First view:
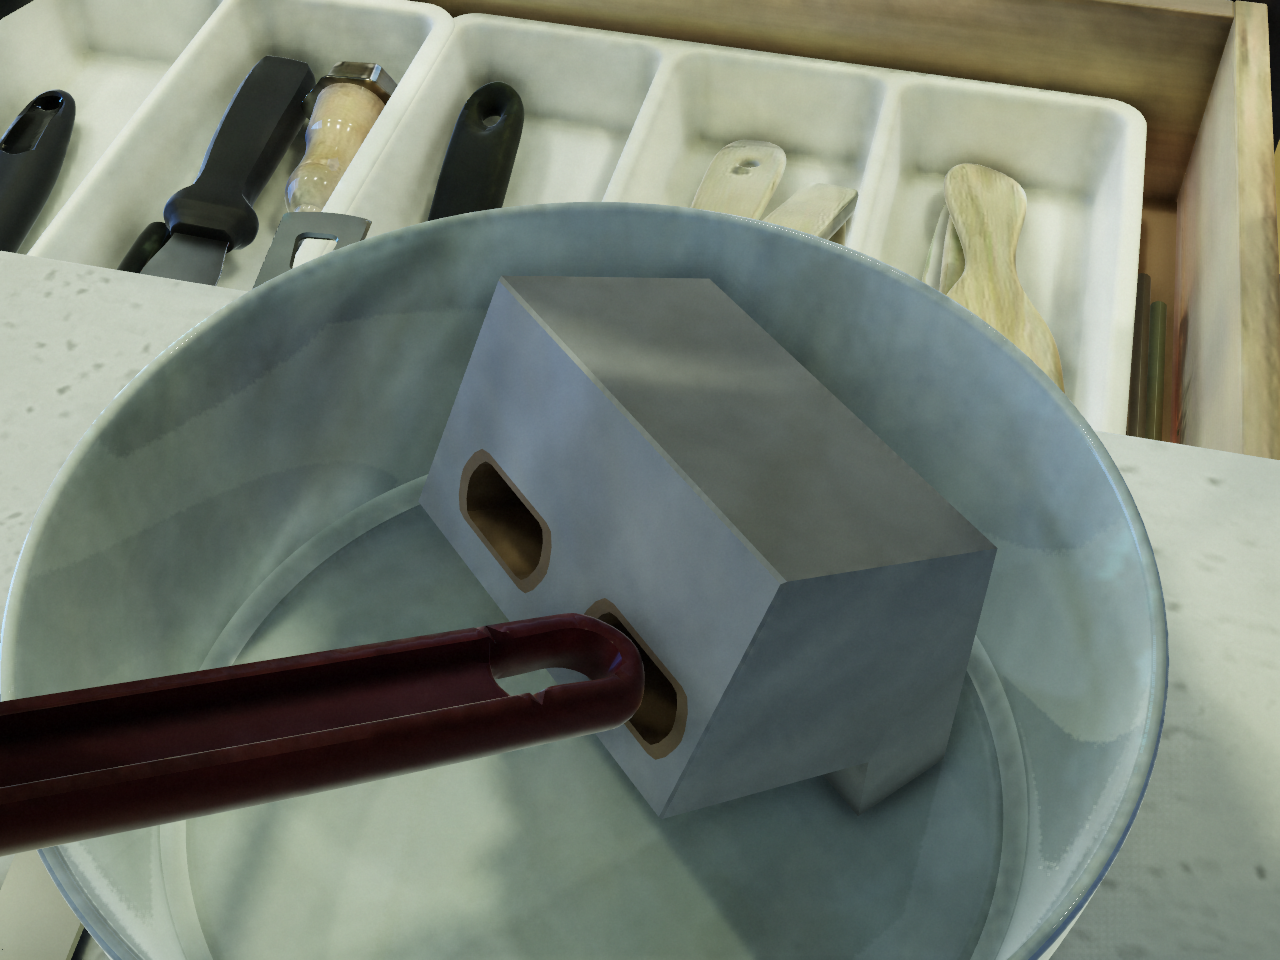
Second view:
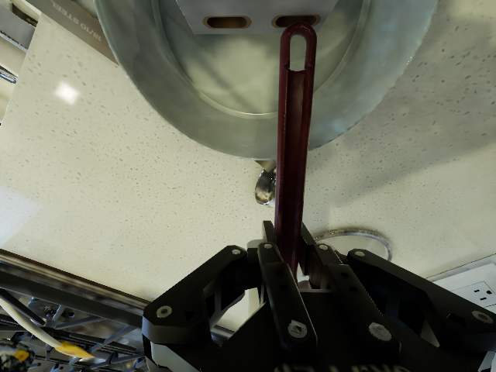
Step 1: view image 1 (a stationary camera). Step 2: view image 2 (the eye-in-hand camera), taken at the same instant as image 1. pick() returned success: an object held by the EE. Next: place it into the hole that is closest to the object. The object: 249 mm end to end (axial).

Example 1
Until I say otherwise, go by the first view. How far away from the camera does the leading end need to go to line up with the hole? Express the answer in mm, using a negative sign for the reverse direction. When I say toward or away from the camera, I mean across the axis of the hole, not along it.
4.4
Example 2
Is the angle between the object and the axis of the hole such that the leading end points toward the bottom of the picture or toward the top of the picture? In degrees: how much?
0 degrees
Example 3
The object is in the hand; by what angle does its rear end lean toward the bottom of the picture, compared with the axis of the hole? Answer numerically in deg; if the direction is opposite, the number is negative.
0
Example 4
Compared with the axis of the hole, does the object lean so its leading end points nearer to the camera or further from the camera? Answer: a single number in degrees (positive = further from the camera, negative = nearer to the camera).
-1
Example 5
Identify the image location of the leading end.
(632, 662)
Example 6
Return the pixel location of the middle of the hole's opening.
(629, 677)
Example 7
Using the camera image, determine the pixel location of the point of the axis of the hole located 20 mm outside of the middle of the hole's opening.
(524, 698)
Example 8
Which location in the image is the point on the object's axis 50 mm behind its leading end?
(332, 716)
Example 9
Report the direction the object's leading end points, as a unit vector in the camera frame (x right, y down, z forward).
[0.77, -0.07, 0.63]
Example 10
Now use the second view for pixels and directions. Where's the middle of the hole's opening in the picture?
(295, 21)
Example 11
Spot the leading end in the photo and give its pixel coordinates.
(299, 22)
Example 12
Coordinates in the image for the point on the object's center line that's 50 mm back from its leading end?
(294, 118)
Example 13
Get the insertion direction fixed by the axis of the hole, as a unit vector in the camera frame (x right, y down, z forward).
[-0.01, -0.98, -0.21]
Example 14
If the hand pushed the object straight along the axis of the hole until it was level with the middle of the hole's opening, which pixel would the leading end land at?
(299, 17)
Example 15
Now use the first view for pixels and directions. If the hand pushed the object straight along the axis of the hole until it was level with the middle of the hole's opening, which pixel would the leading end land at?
(645, 660)
